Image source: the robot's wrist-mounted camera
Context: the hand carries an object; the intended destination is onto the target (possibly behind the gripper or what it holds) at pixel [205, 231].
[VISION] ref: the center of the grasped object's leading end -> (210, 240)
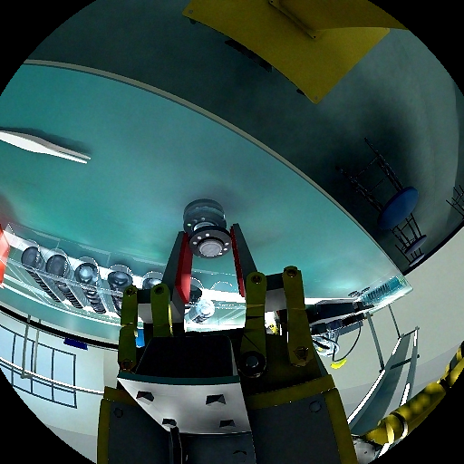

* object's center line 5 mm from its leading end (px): (210, 245)
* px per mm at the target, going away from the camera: 0.8
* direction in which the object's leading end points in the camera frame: [-0.13, -0.70, 0.70]
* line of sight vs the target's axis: 50°
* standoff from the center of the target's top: 4 mm
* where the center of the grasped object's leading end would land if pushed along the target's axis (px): (210, 236)
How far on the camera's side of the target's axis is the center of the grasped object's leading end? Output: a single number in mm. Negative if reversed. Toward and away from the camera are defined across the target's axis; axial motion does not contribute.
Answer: -8
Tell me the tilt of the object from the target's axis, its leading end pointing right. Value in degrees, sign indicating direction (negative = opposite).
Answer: 0
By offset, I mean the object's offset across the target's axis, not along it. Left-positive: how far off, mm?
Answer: -4 mm
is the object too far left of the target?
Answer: no
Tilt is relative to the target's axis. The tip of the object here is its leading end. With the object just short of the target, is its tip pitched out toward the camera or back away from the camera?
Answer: Back away from the camera
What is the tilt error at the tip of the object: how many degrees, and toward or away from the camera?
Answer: 5° away from the camera
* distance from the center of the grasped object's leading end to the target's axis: 9 mm
